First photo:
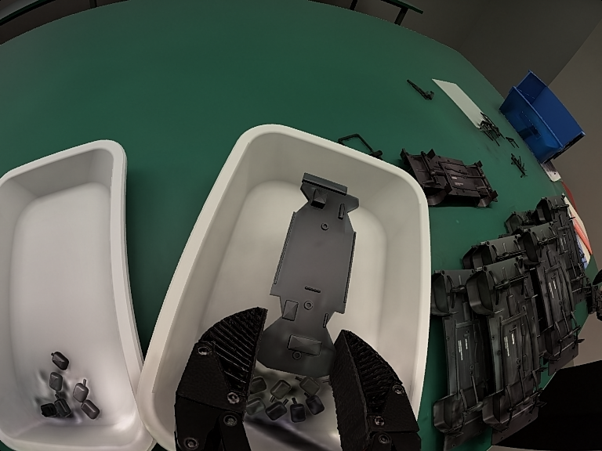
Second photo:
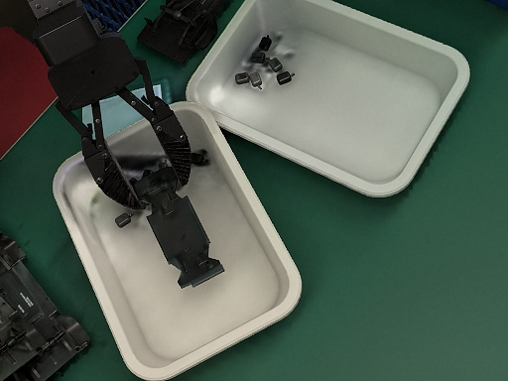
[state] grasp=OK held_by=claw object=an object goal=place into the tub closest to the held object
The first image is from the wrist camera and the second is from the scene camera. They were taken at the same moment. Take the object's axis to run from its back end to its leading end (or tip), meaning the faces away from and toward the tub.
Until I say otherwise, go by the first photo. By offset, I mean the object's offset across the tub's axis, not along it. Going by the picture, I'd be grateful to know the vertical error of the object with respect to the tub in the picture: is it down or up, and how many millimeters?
Up, 7.2 mm

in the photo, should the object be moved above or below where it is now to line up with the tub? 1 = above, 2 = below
2

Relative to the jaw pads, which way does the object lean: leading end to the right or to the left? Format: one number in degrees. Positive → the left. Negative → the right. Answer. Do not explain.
0

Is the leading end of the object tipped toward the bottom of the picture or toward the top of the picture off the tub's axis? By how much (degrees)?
0 degrees

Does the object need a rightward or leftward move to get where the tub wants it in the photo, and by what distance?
Rightward, 7.1 mm
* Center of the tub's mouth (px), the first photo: (321,282)
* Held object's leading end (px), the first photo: (315,267)
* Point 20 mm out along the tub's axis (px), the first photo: (332,273)
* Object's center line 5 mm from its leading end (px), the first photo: (317,264)
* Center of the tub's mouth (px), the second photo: (169,230)
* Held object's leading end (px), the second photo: (177,227)
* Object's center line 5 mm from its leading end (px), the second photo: (175,225)
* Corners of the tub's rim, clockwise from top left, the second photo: (54,172), (193,100), (299,295), (143,378)
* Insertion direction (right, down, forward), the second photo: [0.19, 0.42, 0.89]
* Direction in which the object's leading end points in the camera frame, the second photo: [0.19, 0.43, 0.88]
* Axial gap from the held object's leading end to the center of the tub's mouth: 8.9 mm
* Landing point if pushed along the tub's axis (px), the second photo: (179,230)
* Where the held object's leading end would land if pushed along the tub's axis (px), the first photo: (311,271)
